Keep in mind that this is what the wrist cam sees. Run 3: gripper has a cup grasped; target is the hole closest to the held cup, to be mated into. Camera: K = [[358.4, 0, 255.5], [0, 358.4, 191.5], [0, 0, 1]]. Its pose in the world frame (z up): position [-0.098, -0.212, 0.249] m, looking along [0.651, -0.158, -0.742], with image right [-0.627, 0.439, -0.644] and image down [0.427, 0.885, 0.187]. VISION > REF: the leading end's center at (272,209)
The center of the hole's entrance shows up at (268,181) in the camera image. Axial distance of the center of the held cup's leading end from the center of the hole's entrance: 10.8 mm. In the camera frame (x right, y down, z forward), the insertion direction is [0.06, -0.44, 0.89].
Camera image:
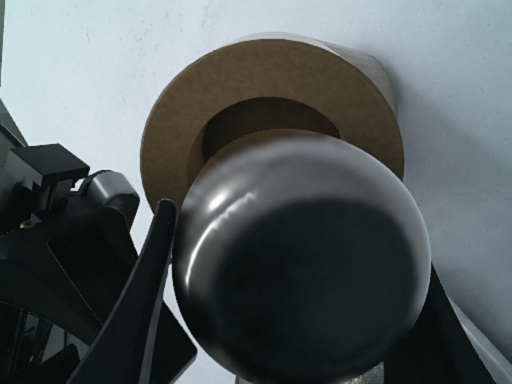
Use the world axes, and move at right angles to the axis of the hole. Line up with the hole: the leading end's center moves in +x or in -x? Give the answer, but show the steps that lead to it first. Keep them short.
Move right ≈ -2.2 mm, along [-0.63, 0.49, -0.60]
Move away from the camera ≈ -8.5 mm, along [0.69, 0.71, -0.14]
x: -2.2 × -0.63 + -8.5 × 0.69 = -4.5 mm
Answer: -x

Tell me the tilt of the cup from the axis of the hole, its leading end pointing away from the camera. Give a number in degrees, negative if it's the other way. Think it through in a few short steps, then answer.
Leading end at (272,209)
50 mm back along its center line: (296,256)
If it were straight, that would be at (268,287)
The difference has a component of 29.1 px towards the camera
At about 2.6 px/mm, that's 29.1 / 2.6 = 11.2 mm
Its rear end leans asin(11.2 / 50) = 13° that way, so its leading end points away from the camera
Answer: 13

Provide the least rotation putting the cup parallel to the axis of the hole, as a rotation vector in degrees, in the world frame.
[-2, 13, -9]

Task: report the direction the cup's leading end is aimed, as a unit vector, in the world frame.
[0.59, -0.41, -0.70]

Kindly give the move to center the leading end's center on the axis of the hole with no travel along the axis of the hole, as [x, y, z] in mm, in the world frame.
[-4.5, -7.0, 2.5]

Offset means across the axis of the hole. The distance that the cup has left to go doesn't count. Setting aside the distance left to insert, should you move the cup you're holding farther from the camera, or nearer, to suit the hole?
Nearer

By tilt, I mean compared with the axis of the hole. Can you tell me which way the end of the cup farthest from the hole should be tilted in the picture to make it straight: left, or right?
Left
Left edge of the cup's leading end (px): (190,207)
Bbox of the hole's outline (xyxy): [186, 97, 353, 249]
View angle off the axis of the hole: 25°
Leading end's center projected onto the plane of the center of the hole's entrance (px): (272,197)
